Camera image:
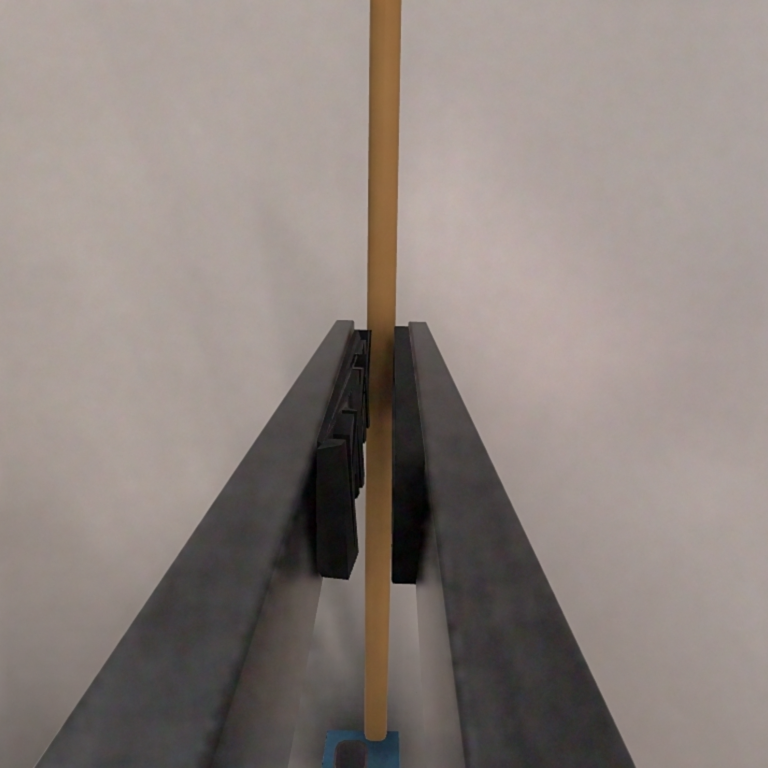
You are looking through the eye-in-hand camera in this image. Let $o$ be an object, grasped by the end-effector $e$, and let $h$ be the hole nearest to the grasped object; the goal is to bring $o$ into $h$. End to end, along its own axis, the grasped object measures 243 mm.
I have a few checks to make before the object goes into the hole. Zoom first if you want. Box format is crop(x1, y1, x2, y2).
crop(310, 608, 470, 768)
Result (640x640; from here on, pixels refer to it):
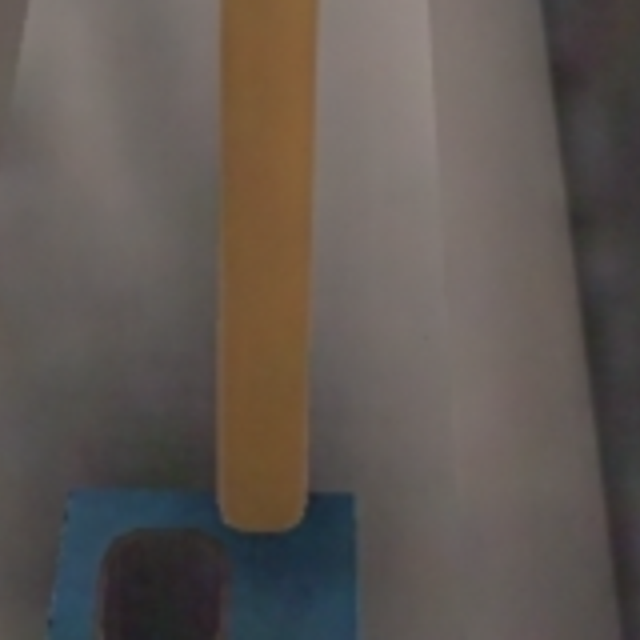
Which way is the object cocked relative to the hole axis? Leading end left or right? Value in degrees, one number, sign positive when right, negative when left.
0
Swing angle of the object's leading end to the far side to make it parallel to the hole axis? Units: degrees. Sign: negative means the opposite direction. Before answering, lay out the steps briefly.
If it were straight, the object would be seen about 40° from end-on
It's seen about 31° from end-on
Its back end leans 40 - 31 = 9° to the near side, so its leading end points to the far side
=> -9
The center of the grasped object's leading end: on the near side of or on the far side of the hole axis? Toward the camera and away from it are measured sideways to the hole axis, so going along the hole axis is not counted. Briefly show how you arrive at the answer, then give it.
Leading end at [262, 488], hole at [162, 598]
Gap along the axis ≈ 3.5 mm
Pushed straight in, it lands at [262, 526]
Its miss has a component of 66.9 px to the far side
Scale that way ≈ 13.61 px/mm
Offset = 66.9 / 13.61 = 4.9 mm
=> far side
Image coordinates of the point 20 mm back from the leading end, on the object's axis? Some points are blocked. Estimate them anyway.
[265, 305]
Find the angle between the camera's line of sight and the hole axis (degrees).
38
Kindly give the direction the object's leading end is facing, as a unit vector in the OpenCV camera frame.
[-0.02, 0.96, 0.29]
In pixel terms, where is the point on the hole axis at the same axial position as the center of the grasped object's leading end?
[162, 558]
